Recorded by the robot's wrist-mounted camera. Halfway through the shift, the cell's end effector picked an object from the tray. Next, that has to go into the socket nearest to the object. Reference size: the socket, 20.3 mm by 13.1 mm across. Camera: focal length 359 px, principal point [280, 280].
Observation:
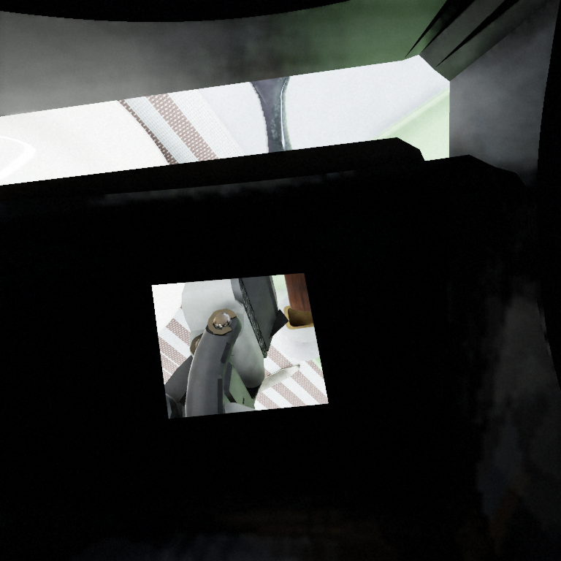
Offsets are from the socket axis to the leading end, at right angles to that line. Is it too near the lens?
No
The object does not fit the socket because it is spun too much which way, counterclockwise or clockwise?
clockwise
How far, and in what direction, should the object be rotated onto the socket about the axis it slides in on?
19 degrees counterclockwise
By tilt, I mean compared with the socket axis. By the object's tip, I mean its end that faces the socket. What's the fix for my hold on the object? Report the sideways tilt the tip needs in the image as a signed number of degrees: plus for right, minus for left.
-6°
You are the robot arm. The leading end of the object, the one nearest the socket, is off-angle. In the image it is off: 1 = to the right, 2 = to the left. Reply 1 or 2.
1
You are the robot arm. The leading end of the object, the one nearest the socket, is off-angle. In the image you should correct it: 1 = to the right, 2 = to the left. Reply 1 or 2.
2
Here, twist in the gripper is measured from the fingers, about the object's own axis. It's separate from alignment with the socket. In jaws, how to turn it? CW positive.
-14°
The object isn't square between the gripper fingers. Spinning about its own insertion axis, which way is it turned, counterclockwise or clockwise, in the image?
clockwise
